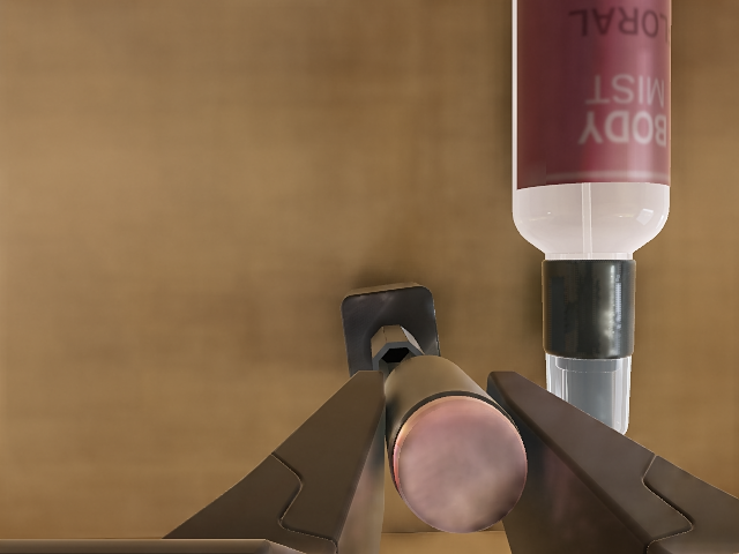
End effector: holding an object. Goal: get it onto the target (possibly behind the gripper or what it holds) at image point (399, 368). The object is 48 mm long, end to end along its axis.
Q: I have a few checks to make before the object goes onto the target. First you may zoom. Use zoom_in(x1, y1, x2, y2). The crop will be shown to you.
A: zoom_in(340, 310, 530, 500)
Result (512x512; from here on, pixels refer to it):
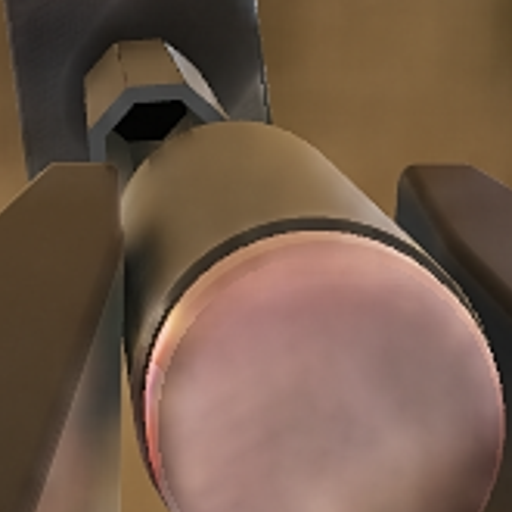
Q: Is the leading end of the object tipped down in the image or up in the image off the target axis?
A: Down
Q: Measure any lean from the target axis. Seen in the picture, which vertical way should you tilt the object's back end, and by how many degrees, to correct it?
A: Down, 3°
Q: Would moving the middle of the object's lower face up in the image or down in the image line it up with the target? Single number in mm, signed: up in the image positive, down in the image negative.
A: 1.4
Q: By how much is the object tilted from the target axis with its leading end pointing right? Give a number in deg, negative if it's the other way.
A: 1
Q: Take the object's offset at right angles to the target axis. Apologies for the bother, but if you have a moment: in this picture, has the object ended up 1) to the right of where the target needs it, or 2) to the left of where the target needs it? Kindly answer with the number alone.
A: 1
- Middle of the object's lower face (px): (236, 247)
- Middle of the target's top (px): (160, 156)
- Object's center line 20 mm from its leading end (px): (265, 304)
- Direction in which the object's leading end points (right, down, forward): [0.00, 0.02, 1.00]
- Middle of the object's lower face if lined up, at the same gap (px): (183, 226)
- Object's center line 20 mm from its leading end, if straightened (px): (269, 320)
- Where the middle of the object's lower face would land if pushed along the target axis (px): (204, 173)
